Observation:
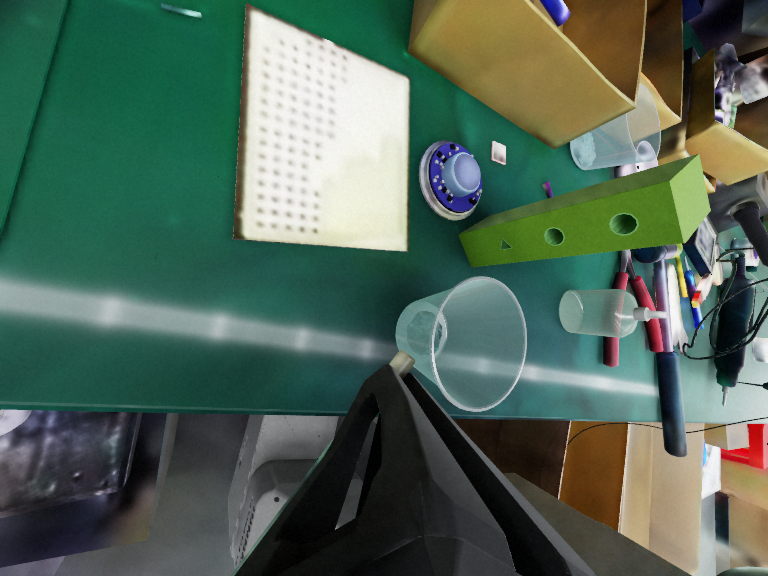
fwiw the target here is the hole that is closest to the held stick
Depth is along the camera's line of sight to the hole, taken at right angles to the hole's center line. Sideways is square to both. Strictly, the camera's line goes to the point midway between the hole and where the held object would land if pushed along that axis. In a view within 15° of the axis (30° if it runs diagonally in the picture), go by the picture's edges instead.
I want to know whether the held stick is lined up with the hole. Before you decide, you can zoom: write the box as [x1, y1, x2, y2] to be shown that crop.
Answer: [280, 150, 580, 450]
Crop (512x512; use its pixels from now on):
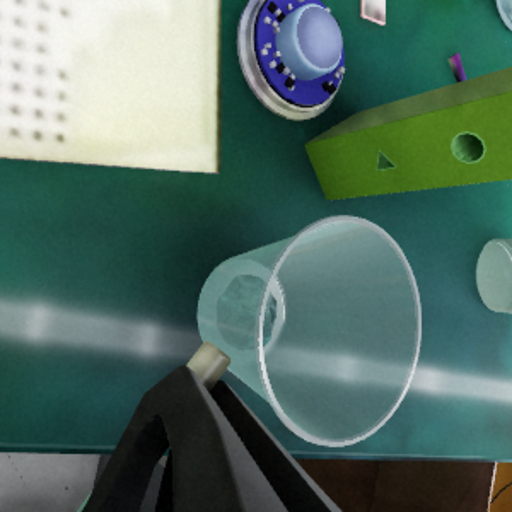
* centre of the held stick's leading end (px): (219, 349)
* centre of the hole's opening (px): (467, 147)
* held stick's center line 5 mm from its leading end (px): (207, 365)
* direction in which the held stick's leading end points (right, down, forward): [0.61, -0.77, 0.17]
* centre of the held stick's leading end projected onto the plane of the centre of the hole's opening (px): (471, 151)
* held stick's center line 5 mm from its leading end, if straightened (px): (204, 361)
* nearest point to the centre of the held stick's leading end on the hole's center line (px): (215, 344)
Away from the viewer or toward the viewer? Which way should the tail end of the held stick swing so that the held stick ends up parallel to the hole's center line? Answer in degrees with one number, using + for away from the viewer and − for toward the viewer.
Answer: -20
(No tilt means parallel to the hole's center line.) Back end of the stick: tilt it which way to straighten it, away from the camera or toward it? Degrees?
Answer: Toward the camera, 20°
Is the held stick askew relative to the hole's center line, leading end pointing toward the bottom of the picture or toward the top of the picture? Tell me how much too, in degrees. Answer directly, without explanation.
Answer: up, 15°
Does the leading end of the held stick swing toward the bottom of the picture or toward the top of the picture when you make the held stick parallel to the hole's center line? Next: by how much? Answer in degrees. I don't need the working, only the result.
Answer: down, 15°
